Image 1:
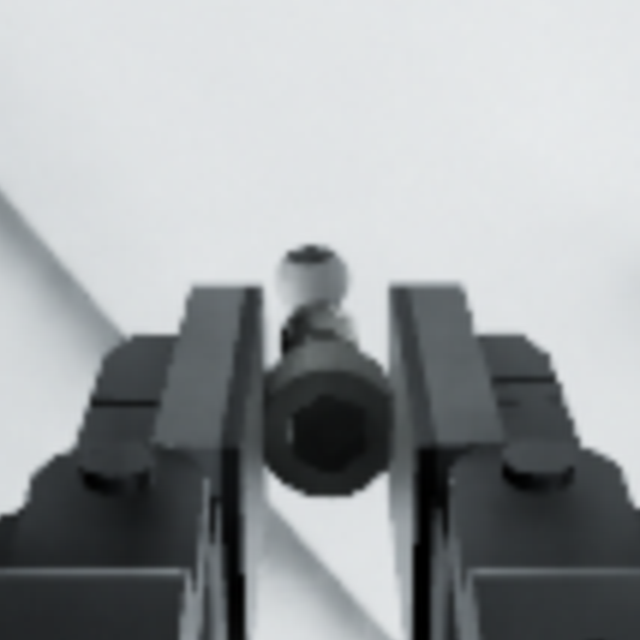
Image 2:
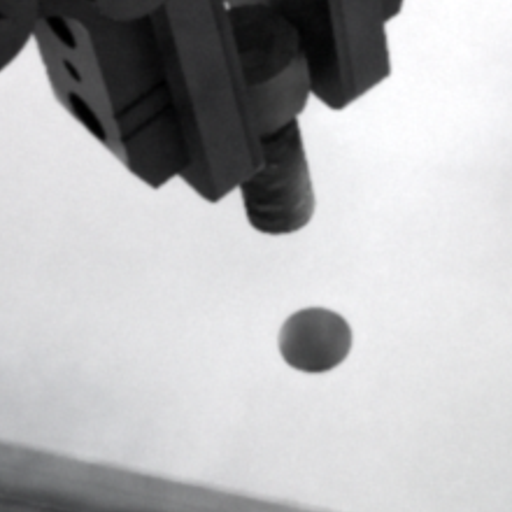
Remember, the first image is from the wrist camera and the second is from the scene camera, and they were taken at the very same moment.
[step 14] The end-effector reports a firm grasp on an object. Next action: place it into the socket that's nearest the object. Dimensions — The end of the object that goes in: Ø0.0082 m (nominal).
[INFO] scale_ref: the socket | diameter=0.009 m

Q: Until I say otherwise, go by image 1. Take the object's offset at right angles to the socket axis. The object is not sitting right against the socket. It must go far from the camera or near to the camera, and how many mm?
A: Far from the camera, by 5 mm.
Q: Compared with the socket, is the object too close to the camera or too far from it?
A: Too close
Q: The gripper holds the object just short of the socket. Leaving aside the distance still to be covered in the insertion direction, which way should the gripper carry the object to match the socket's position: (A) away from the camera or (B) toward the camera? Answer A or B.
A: A
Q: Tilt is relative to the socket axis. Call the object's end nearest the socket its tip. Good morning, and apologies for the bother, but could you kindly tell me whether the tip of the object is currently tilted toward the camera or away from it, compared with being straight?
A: Away
